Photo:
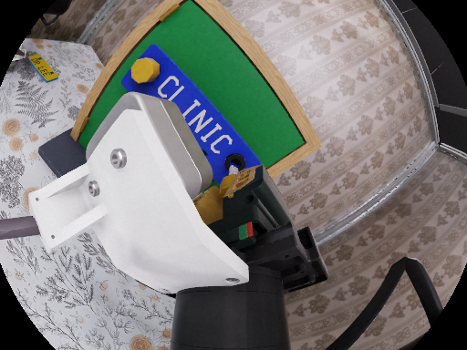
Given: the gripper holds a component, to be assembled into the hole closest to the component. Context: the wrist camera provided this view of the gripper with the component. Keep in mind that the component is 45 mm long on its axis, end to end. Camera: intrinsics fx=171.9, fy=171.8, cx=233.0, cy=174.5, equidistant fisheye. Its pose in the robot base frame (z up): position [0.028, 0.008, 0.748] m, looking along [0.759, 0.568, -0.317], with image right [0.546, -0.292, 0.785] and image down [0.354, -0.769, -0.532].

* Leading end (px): (233, 168)
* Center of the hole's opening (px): (235, 164)
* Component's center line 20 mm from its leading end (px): (233, 179)
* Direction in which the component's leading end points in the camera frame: [-0.01, -0.57, 0.82]
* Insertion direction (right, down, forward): [-0.01, -0.52, 0.85]
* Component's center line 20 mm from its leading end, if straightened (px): (233, 178)
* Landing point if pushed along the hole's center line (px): (233, 164)
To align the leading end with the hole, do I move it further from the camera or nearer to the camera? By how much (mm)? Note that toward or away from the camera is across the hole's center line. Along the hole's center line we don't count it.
0 mm
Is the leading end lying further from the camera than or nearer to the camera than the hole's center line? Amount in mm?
0 mm
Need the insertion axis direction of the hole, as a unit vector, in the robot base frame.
[0.46, 0.89, 0.00]
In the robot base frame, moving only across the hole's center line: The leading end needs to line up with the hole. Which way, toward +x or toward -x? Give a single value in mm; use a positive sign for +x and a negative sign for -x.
1
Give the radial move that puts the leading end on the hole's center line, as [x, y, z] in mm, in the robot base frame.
[0.9, -0.5, 1.8]
